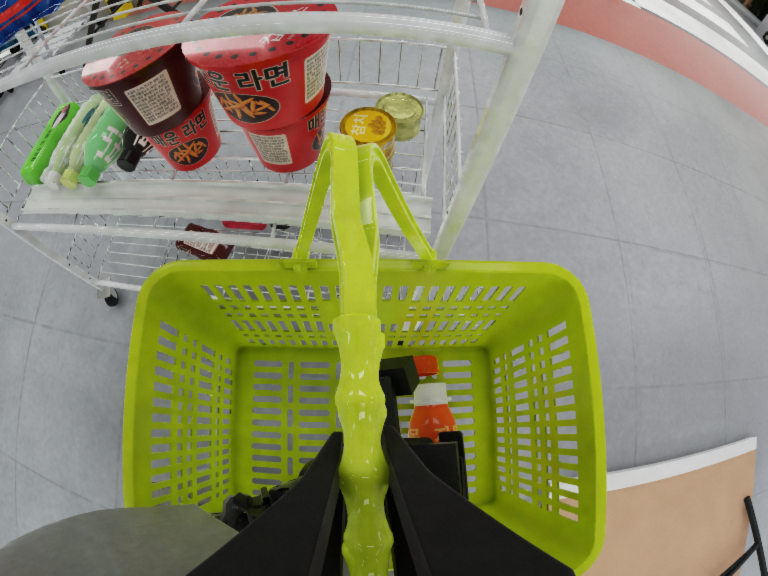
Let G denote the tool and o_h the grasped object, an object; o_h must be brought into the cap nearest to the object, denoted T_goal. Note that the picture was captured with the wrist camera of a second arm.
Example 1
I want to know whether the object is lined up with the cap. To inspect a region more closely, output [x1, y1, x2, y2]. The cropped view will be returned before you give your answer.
[350, 340, 470, 460]
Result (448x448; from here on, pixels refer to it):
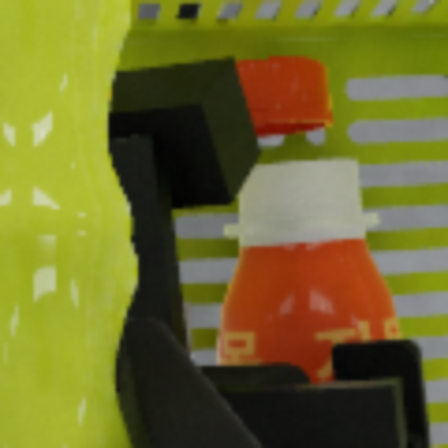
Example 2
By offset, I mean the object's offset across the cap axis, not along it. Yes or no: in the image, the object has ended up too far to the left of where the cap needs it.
No
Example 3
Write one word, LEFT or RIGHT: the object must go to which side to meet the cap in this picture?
LEFT
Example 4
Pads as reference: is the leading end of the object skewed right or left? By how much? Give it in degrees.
0.2° left
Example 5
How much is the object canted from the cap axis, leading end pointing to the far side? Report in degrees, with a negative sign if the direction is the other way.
-0.4
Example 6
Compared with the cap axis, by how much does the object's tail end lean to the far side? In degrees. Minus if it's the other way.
+0.4
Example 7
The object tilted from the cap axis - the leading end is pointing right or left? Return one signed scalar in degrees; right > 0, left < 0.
+0.9
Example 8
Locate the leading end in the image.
(296, 165)
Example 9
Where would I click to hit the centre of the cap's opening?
(264, 130)
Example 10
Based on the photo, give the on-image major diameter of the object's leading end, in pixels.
121
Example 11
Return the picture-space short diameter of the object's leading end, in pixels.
8
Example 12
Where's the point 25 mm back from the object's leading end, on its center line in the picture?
(303, 253)
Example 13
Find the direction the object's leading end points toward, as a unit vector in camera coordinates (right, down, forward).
[-0.05, -0.94, 0.33]
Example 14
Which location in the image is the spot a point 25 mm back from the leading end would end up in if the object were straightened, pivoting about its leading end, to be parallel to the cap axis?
(304, 253)
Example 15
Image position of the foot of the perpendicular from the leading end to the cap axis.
(267, 168)
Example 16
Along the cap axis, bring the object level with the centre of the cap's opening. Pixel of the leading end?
(293, 127)
